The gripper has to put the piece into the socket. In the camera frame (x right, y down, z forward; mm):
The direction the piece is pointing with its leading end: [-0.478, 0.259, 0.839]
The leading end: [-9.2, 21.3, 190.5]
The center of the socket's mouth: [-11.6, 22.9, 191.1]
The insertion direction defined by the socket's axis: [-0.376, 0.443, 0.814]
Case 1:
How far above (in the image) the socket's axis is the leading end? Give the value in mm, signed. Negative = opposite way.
1.1
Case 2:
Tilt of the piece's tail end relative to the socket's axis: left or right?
Right
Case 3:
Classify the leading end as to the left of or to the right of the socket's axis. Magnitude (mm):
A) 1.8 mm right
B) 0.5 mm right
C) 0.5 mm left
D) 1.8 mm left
A
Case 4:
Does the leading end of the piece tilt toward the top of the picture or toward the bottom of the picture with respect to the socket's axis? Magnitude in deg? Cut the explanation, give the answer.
Up, 10 degrees
